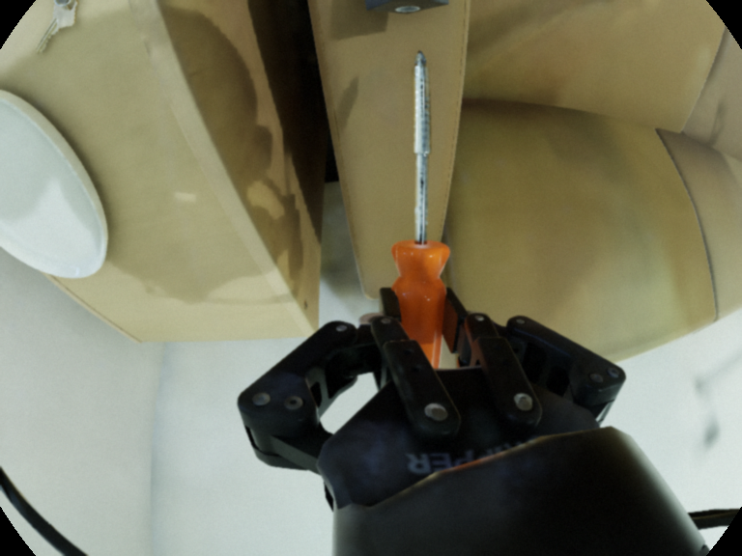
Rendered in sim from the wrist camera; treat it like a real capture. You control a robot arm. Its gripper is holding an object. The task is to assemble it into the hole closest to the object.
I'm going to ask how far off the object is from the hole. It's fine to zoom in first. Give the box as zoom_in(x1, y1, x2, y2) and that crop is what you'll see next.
zoom_in(340, 0, 490, 150)
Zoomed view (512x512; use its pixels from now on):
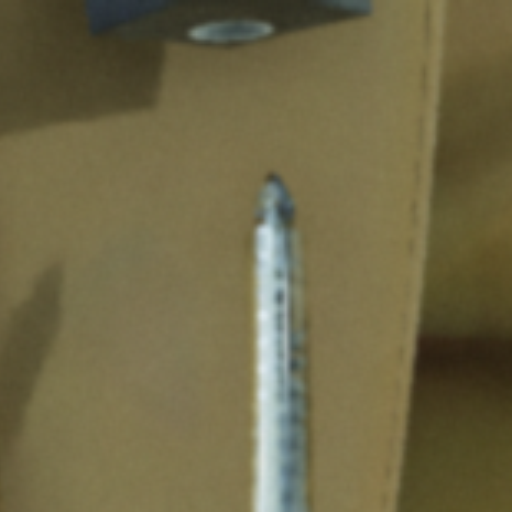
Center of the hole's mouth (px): (231, 31)
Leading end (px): (272, 173)
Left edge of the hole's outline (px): (196, 33)
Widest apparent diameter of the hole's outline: 70 px
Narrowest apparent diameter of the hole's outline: 15 px
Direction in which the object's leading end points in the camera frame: [-0.01, -0.96, -0.29]
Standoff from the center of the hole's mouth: 26.4 mm
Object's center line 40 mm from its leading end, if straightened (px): (292, 415)
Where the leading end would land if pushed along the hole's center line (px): (254, 18)
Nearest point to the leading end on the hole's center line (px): (248, 179)
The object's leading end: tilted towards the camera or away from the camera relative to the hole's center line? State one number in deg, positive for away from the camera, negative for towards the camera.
20
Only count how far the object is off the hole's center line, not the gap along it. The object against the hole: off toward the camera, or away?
toward the camera
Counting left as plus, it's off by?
-3.8 mm
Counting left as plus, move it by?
3.8 mm
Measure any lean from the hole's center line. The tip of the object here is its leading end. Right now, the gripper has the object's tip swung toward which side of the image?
Right
